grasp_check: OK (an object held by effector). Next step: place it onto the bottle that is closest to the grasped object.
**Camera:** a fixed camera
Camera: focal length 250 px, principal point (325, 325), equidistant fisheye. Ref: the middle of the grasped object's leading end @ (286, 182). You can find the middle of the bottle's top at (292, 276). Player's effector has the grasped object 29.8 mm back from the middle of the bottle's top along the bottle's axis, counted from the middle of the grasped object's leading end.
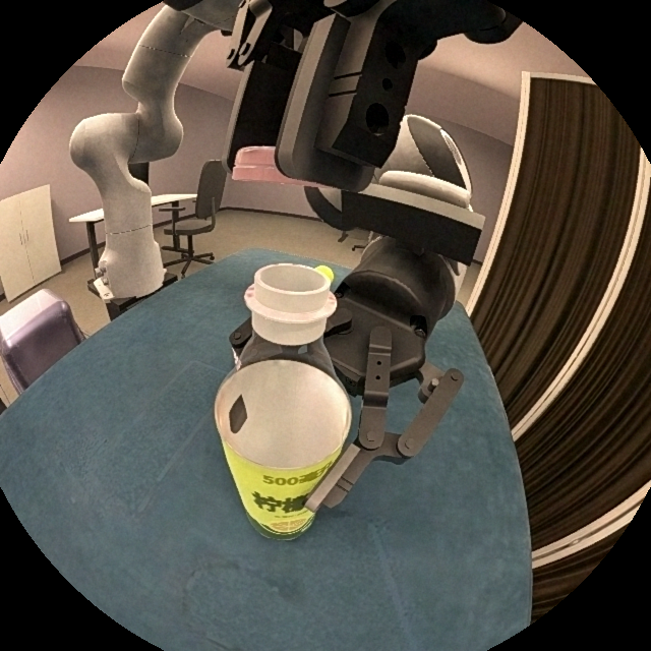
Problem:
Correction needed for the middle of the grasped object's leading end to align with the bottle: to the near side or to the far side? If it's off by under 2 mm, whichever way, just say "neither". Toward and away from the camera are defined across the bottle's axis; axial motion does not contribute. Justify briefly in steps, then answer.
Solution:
Leading end at (286, 182), bottle at (292, 276)
Gap along the axis ≈ 29.8 mm
Pushed straight on, it lands at (276, 282)
Its miss has a component of 7.6 px to the near side
Scale that way ≈ 1.26 px/mm
Offset = 7.6 / 1.26 = 6.0 mm
Final answer: Far side
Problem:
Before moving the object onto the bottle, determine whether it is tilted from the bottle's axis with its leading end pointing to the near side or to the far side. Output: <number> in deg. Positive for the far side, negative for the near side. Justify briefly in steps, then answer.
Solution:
Leading end at (286, 182)
10 mm back along its center line: (291, 146)
If it were straight, that would be at (290, 146)
The difference has a component of 0.0 px to the near side
At about 0.46 px/mm, that's 0.0 / 0.46 = 0.0 mm
Its top leans asin(0.0 / 10) = 0° that way
Final answer: 0
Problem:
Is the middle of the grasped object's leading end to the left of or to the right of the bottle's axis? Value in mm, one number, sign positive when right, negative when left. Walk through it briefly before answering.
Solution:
Leading end at (286, 182), bottle at (292, 276)
Gap along the axis ≈ 29.8 mm
Pushed straight on, it lands at (276, 282)
Its miss has a component of 15.6 px left
Scale that way ≈ 3.19 px/mm
Offset = 15.6 / 3.19 = 4.9 mm
Final answer: -4.9
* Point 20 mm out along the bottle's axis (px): (299, 215)
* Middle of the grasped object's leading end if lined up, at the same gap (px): (303, 183)
